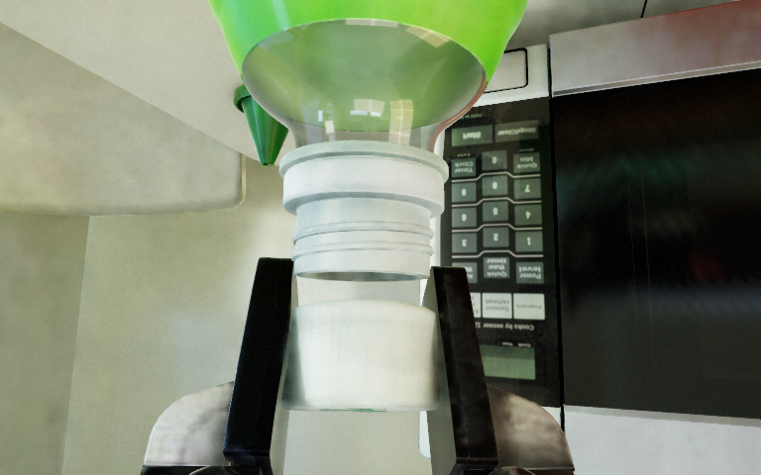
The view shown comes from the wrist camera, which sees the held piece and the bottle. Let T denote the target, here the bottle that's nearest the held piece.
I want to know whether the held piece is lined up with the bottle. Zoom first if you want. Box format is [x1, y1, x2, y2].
[230, 185, 520, 475]
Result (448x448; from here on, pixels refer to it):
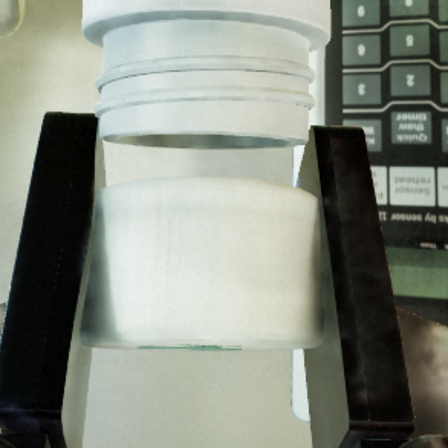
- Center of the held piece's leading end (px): [204, 202]
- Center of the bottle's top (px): [204, 142]
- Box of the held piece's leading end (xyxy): [83, 172, 323, 224]
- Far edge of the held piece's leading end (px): [203, 225]
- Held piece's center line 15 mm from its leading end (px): [202, 327]
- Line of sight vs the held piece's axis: 78°
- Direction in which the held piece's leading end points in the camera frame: [0.00, -0.93, 0.36]
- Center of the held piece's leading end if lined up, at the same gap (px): [202, 202]
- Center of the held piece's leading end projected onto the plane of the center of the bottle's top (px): [205, 144]
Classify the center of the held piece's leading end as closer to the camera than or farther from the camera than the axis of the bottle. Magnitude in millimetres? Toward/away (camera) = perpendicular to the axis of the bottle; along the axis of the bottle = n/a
Unclear from this view: somewhere between 2.0 mm farther and 12.0 mm farther. I'd look again from closer, or from another side.
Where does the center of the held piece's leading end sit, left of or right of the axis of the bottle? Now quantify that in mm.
Right, 0.2 mm
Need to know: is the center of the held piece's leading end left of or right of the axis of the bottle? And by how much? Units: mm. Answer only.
Right, 0.2 mm
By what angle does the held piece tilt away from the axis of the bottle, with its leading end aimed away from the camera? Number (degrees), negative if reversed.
12
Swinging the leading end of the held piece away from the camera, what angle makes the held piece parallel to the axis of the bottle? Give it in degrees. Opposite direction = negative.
-12
